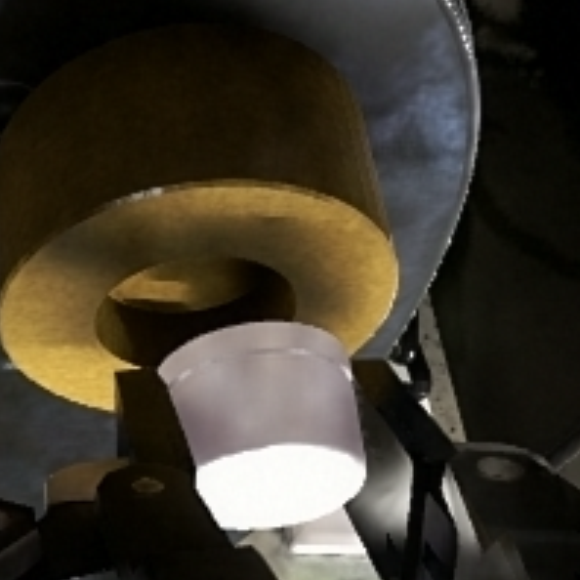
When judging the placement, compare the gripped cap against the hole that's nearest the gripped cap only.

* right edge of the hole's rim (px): x=297, y=302
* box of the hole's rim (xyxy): [94, 255, 296, 371]
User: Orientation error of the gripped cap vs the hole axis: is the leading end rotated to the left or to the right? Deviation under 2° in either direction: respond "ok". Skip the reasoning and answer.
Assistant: ok
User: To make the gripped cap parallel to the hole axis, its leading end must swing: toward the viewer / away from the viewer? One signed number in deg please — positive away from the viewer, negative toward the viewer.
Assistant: 1.2
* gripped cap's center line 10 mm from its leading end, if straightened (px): x=259, y=431
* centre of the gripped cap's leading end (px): x=250, y=373
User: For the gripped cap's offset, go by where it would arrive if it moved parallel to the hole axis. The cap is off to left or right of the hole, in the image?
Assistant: Right
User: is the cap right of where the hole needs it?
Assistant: yes
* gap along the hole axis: 10 mm
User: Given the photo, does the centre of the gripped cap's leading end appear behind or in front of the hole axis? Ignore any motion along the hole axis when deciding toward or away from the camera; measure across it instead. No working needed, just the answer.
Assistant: behind
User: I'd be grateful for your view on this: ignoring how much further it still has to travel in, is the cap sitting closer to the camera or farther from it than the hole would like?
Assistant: farther
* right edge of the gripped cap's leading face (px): x=348, y=359
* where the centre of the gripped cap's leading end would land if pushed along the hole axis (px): x=242, y=321
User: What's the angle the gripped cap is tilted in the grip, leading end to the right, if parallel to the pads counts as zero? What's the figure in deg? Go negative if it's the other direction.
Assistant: 0.1
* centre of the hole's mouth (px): x=195, y=318
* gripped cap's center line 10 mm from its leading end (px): x=259, y=432
